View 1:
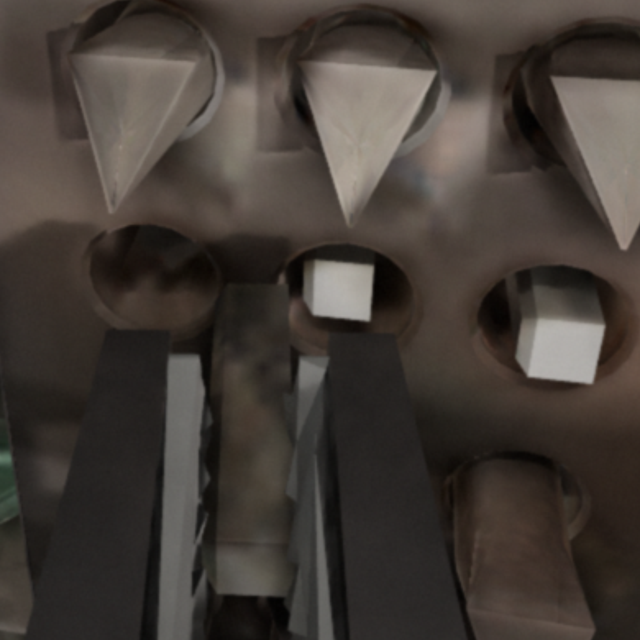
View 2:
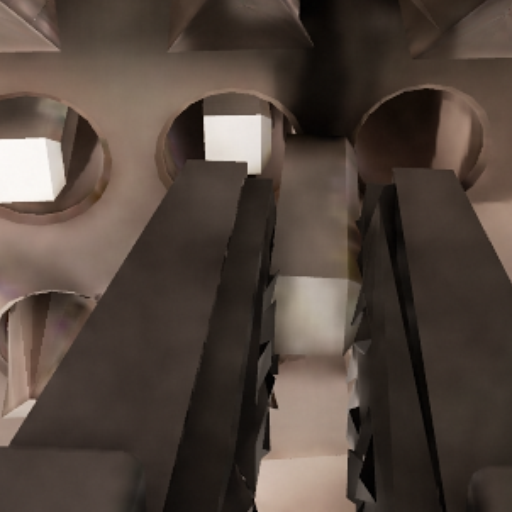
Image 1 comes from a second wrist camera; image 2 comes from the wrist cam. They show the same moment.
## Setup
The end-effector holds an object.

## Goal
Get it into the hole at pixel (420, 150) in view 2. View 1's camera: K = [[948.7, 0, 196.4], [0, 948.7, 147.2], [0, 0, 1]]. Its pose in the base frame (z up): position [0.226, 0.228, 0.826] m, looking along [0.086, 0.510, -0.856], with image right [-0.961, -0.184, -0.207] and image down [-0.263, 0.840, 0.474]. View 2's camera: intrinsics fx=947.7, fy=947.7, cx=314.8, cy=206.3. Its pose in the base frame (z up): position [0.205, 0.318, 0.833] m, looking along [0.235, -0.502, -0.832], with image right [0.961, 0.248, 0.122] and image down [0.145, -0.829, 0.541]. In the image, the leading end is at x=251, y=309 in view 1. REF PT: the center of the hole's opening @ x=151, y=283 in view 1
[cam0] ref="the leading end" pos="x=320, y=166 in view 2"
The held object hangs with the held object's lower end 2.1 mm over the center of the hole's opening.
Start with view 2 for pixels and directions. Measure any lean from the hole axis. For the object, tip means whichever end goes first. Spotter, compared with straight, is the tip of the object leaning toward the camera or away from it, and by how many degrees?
Away from the camera, 8.5°
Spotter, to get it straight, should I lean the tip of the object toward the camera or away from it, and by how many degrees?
Toward the camera, 8.5°
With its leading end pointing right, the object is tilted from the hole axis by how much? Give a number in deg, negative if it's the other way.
5.8
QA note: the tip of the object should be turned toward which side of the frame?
Left
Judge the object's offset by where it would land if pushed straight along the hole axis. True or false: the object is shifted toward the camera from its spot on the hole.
True
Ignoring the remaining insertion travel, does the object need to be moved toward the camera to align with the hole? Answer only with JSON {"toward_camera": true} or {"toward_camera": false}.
{"toward_camera": false}
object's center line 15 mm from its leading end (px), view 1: x=249, y=458
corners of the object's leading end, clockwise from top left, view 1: x=215, y=282, x=288, y=284, x=286, y=335, x=216, y=334
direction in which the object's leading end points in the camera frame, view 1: [0.06, -0.57, 0.82]
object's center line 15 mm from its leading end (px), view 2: x=316, y=251
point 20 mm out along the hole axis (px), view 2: x=479, y=287
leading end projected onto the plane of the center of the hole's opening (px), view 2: x=317, y=154
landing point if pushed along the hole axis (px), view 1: x=255, y=294
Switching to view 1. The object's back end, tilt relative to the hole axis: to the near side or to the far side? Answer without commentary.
far side
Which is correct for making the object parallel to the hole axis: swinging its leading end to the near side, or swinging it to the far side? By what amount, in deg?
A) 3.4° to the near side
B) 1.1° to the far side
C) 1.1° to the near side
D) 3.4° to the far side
D
